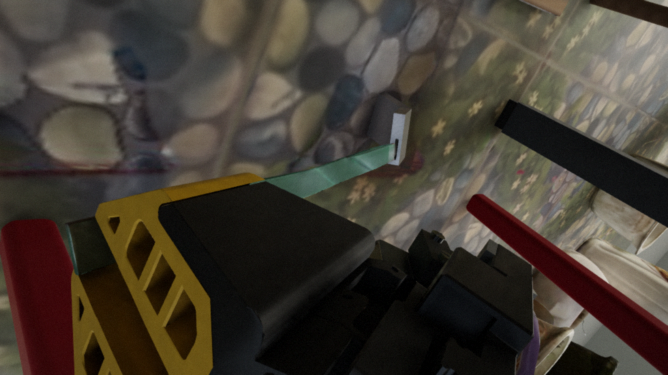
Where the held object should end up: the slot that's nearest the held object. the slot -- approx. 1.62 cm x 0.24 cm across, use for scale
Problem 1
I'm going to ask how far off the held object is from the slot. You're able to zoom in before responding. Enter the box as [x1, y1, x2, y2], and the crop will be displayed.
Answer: [350, 100, 450, 200]
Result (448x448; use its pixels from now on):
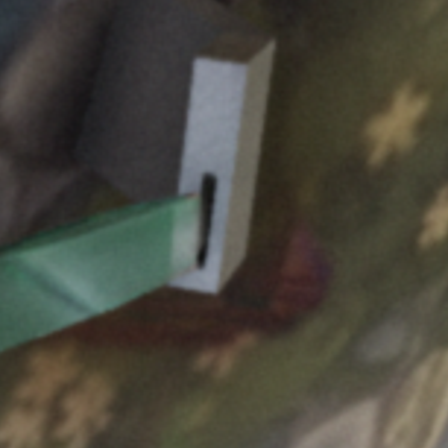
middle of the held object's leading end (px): (195, 231)
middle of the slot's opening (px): (204, 221)
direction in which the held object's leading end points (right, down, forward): [0.40, -0.16, 0.90]
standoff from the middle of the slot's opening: 1.3 mm
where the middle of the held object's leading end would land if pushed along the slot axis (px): (196, 229)
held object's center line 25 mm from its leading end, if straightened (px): (166, 263)

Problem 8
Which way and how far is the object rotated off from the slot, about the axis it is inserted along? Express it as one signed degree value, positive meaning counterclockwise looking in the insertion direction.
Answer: +6°

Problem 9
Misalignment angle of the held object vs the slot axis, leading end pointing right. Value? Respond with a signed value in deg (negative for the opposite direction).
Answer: 5

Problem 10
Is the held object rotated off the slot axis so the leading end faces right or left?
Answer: right

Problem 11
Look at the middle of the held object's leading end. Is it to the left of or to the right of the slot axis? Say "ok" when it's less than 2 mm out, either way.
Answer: ok

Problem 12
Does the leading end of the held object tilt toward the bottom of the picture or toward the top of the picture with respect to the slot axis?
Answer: down

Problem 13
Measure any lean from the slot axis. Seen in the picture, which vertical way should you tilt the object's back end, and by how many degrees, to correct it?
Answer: Down, 8°

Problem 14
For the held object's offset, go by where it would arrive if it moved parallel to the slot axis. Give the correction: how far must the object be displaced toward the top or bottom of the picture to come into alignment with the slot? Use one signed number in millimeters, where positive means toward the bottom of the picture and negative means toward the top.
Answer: -1.7 mm

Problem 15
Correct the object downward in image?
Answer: No
